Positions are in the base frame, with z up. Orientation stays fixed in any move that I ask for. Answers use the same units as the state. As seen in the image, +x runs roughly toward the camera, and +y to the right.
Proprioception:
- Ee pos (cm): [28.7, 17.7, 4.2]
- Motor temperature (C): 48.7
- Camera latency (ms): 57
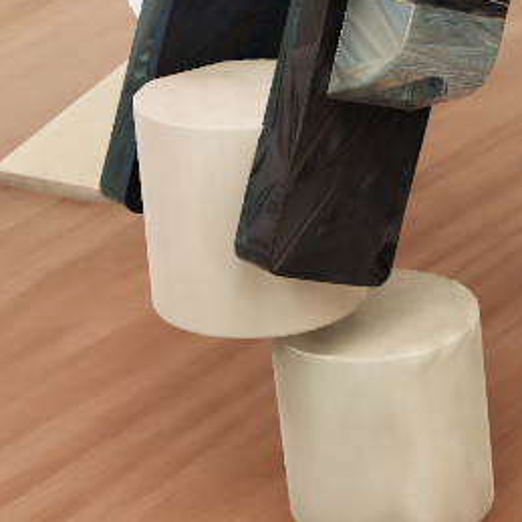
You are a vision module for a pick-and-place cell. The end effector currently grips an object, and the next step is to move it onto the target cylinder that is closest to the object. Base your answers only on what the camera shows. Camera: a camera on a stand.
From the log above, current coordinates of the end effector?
[28.7, 17.7, 4.2]
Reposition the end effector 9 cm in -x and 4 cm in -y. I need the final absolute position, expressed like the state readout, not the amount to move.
[19.7, 13.7, 4.2]
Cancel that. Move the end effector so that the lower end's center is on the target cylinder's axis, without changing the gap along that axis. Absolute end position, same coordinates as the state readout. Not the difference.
[28.6, 19.2, 4.2]
